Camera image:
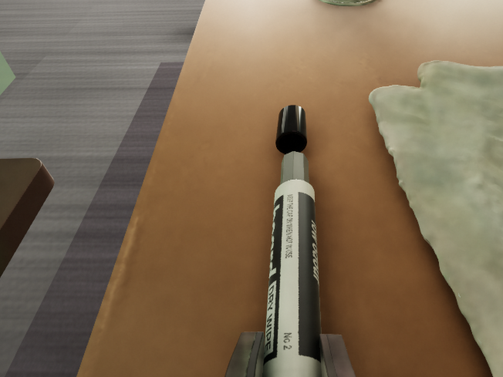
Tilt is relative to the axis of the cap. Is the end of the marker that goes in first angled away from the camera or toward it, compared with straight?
away
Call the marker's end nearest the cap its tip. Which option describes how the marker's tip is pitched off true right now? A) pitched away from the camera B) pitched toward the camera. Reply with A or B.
A
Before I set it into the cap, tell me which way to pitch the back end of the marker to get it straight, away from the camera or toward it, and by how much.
Away from the camera by 8°
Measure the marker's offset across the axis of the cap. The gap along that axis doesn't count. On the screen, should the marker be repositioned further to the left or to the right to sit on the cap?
It should be repositioned further to the left.
